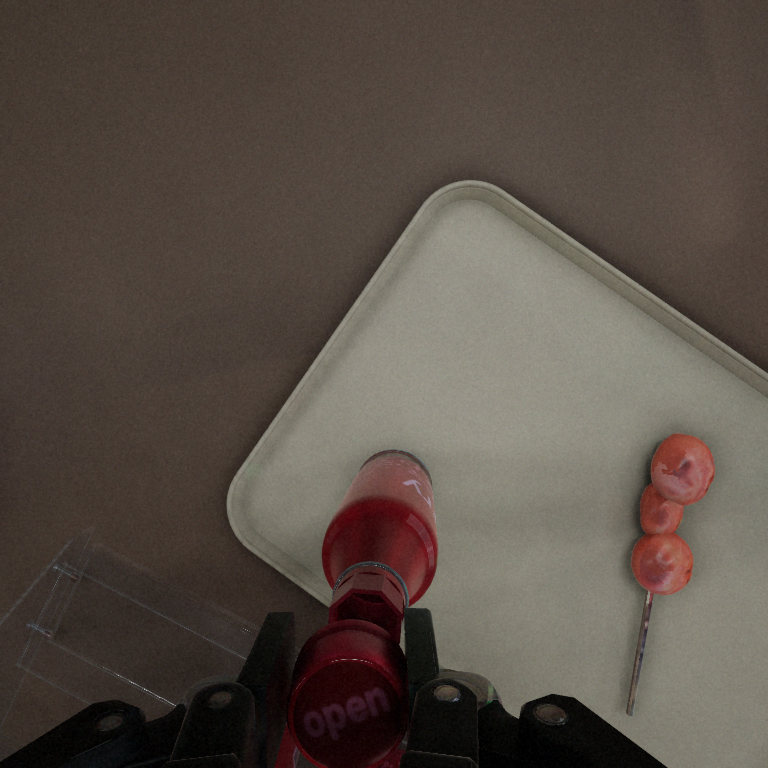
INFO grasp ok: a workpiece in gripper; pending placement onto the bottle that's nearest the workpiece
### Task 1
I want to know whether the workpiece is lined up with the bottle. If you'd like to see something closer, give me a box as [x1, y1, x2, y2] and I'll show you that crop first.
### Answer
[250, 548, 470, 768]
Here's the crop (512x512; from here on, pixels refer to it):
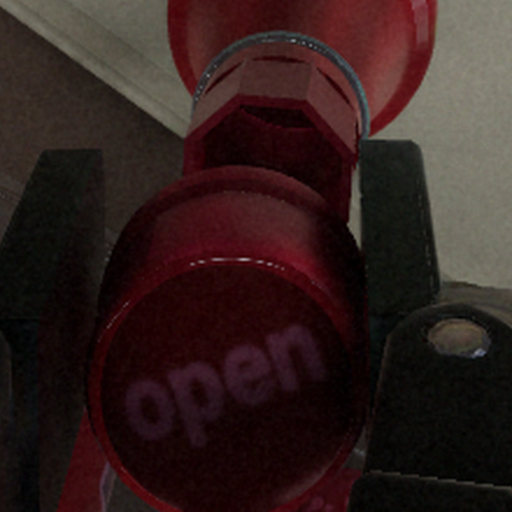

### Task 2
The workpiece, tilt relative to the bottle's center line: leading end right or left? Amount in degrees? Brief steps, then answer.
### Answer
Leading end at (236, 299)
10 mm back along its center line: (230, 349)
If it were straight, that would be at (224, 354)
The difference has a component of 5.7 px right
At about 9.85 px/mm, that's 5.7 / 9.85 = 0.6 mm
Its back end leans asin(0.6 / 10) = 3° that way, so its leading end points left
Answer: Left, 3 degrees

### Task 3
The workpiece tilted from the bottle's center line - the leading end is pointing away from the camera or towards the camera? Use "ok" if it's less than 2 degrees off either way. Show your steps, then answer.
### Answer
If it were straight, the workpiece would be seen about 30° from end-on
It's seen about 27° from end-on
Its back end leans 30 - 27 = 3° towards the camera, so its leading end points away from the camera
Answer: Away

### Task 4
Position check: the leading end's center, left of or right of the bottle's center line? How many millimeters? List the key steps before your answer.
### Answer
Leading end at (236, 299), bottle at (266, 179)
Gap along the axis ≈ 30.4 mm
Pushed straight on, it lands at (264, 172)
Its miss has a component of 4.0 px left
Scale that way ≈ 7.59 px/mm
Offset = 4.0 / 7.59 = 0.5 mm
Answer: Left, 0.5 mm

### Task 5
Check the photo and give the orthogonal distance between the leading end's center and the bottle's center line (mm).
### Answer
1.1 mm
